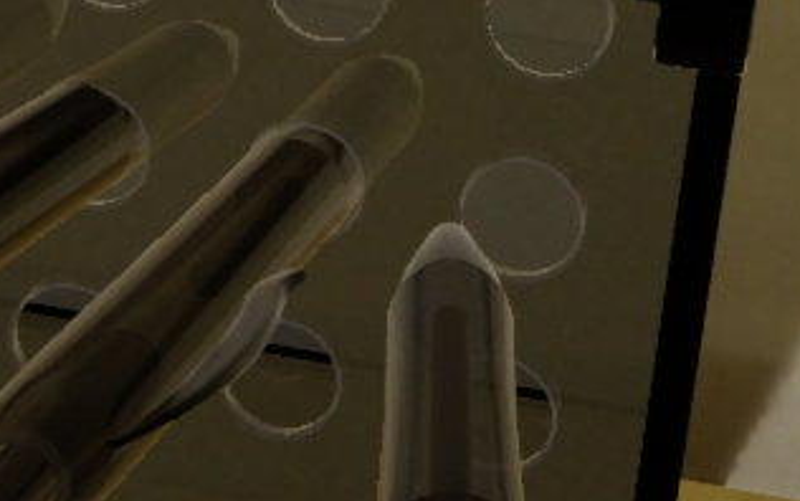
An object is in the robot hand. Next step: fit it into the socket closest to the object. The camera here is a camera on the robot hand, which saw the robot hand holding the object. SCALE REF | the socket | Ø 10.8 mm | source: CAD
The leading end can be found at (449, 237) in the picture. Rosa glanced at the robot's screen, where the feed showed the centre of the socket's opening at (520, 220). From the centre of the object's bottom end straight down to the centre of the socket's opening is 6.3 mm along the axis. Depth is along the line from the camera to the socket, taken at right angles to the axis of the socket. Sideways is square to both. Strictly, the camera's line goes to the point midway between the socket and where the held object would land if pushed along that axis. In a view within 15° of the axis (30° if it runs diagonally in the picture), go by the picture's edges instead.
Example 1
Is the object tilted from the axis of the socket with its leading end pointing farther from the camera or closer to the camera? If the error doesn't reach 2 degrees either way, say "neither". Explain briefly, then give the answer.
If it were straight, the object would be seen about 18° from end-on
It's seen about 24° from end-on
Its back end leans 24 - 18 = 6° farther from the camera, so its leading end points closer to the camera
So: closer

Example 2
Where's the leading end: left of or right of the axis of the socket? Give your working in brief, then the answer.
Leading end at (449, 237), socket at (520, 220)
Gap along the axis ≈ 6.3 mm
Pushed straight in, it lands at (458, 218)
Its miss has a component of 57.5 px left
Scale that way ≈ 10.92 px/mm
Offset = 57.5 / 10.92 = 5.3 mm
So: left

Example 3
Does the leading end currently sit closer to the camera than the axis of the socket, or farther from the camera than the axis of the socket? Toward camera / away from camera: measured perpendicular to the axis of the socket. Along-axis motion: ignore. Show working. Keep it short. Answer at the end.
Leading end at (449, 237), socket at (520, 220)
Gap along the axis ≈ 6.3 mm
Pushed straight in, it lands at (458, 218)
Its miss has a component of 22.9 px farther from the camera
Scale that way ≈ 10.46 px/mm
Offset = 22.9 / 10.46 = 2.2 mm
So: farther

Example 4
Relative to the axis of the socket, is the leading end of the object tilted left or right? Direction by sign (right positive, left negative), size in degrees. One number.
-10

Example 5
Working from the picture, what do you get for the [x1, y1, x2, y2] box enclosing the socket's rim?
[460, 162, 579, 277]

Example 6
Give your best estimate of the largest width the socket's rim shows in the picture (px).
120

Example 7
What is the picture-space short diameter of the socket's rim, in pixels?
113

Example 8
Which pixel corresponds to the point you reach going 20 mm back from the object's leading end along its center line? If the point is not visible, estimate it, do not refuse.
(450, 337)

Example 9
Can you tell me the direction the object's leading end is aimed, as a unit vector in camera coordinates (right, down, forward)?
[0.01, -0.30, 0.95]

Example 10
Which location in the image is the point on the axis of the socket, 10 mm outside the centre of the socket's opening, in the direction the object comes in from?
(508, 250)
